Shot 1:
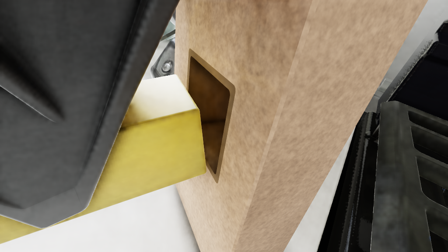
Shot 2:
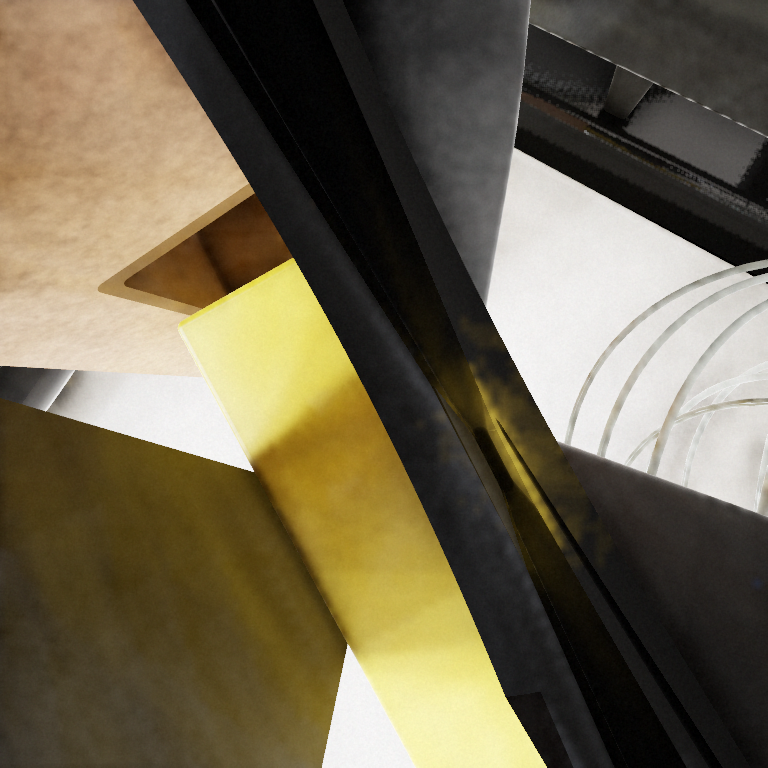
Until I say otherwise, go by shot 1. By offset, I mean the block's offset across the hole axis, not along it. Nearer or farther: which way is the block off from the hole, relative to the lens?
Farther
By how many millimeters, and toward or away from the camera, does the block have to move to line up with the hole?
3.6 mm toward the camera.
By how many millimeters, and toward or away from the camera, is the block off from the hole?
3.6 mm away from the camera.
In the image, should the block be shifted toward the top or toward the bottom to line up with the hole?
Toward the top
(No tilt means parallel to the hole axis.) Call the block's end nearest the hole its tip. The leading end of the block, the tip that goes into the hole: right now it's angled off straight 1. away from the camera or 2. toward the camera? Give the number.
2
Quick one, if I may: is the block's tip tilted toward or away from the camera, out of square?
Toward
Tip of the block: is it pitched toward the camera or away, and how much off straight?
Toward, 9°
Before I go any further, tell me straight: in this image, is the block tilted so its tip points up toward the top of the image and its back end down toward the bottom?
Yes
